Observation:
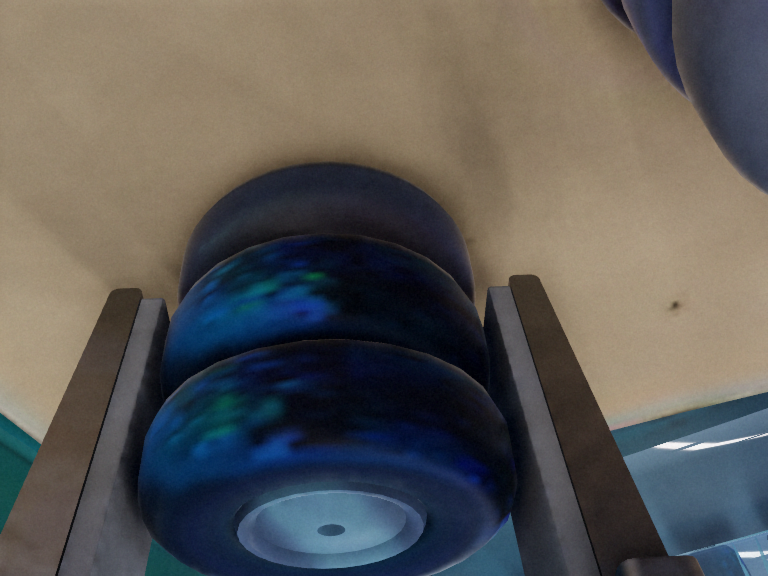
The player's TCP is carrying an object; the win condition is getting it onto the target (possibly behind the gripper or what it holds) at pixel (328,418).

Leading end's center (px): [330, 428]
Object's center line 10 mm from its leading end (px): [331, 502]
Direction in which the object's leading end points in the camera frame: [-0.06, -0.75, 0.66]
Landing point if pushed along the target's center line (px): [330, 411]
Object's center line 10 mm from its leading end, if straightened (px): [332, 499]

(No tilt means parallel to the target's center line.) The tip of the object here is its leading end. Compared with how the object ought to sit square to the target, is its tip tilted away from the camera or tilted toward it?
Toward it

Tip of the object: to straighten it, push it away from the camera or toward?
Away

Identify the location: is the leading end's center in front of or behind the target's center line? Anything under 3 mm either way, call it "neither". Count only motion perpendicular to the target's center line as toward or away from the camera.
neither

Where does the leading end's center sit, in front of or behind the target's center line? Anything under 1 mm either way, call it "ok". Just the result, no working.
In front
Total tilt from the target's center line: 4°
